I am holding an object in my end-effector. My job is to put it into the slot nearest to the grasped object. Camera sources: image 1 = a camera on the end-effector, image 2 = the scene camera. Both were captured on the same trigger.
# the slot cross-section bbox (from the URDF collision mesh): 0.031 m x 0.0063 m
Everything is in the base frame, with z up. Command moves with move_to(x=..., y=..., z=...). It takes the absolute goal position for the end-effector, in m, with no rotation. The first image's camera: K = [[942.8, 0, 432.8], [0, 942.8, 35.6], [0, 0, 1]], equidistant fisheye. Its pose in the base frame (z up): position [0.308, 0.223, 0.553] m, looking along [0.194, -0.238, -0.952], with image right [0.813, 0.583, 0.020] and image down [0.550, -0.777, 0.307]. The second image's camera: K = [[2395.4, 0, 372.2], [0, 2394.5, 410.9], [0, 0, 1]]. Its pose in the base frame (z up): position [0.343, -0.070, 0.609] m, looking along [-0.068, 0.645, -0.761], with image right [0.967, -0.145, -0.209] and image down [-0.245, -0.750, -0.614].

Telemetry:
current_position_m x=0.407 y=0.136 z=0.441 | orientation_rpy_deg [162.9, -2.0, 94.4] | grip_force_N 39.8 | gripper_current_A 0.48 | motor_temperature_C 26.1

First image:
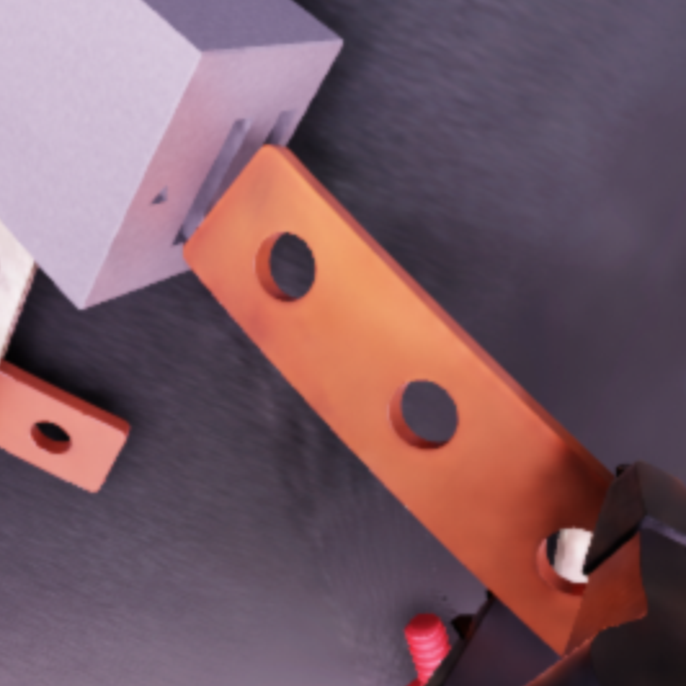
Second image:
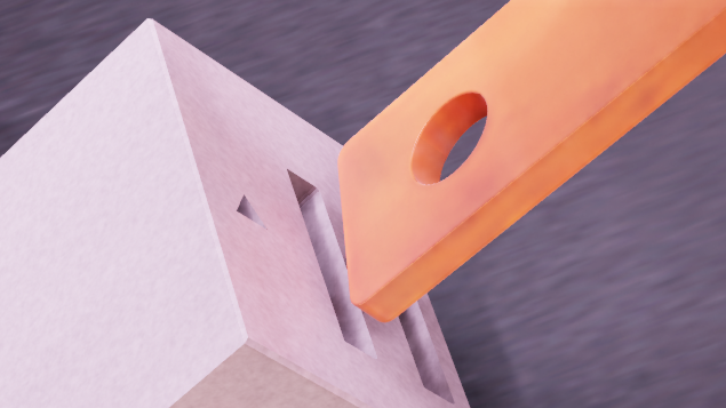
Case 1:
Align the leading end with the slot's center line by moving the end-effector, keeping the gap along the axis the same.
move_to(x=0.407, y=0.136, z=0.441)

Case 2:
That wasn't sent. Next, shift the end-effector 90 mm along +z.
move_to(x=0.407, y=0.136, z=0.531)
